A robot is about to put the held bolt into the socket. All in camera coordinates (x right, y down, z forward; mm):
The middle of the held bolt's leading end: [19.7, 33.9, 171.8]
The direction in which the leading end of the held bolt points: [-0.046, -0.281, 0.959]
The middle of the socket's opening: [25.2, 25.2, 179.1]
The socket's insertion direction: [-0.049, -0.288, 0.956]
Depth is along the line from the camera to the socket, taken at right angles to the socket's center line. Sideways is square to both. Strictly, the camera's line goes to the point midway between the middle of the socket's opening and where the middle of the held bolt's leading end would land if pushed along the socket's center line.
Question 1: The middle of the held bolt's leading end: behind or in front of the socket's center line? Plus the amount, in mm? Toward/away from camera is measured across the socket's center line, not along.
behind, 3.7 mm
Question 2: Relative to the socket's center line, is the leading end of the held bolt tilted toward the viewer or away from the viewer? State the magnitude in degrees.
0 degrees
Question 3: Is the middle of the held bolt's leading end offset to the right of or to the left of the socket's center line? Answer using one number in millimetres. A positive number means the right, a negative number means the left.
-7.8
